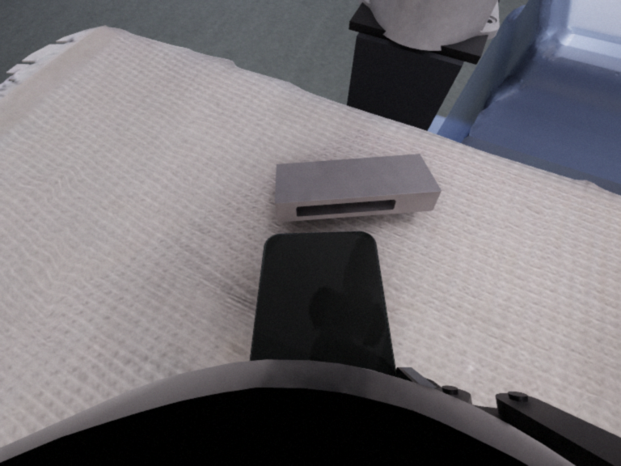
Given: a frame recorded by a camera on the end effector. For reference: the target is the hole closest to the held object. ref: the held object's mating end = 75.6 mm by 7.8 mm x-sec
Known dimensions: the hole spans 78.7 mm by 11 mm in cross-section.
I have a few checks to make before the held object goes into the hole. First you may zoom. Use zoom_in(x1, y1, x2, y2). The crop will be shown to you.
zoom_in(210, 150, 470, 410)
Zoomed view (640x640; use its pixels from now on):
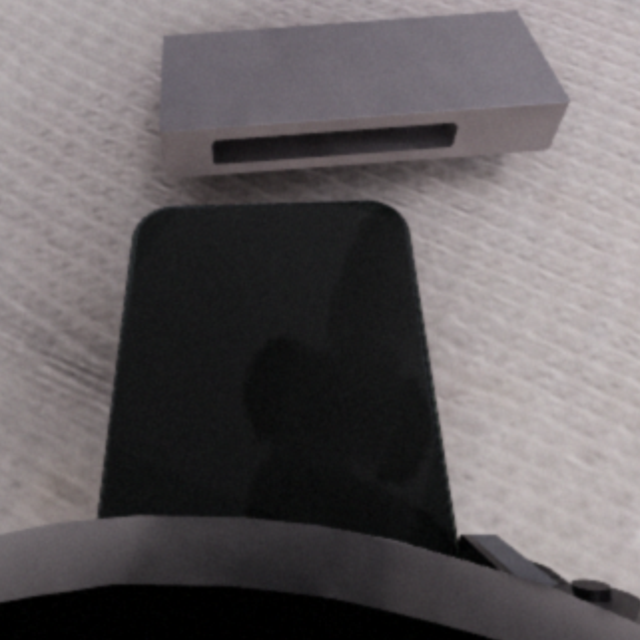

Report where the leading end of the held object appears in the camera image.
(269, 207)

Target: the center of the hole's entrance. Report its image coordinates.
(334, 143)

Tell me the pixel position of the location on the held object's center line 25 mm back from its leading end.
(270, 287)

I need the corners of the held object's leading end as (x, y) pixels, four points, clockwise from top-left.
(153, 203), (386, 197), (383, 211), (157, 217)

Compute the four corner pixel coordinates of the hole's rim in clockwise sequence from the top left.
(210, 140), (459, 122), (452, 147), (213, 164)

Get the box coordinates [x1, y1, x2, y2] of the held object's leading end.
[153, 197, 386, 217]

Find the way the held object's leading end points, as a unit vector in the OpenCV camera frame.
[0.01, -0.84, 0.55]

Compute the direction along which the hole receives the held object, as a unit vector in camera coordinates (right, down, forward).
[-0.06, -0.76, 0.65]

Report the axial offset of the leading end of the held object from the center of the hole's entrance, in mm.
30.5

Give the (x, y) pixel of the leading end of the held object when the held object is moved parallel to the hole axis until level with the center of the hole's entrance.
(261, 133)

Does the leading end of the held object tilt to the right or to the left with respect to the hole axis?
Right

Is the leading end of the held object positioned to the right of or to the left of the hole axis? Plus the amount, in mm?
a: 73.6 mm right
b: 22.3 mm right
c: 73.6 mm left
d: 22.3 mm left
d

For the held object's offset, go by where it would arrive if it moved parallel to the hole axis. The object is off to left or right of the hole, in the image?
Left

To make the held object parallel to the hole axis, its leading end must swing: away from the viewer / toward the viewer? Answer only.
Away

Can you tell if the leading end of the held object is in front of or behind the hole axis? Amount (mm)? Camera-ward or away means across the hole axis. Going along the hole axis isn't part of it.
9.8 mm in front

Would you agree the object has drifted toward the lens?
Yes

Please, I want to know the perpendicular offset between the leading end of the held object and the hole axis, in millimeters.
24.4
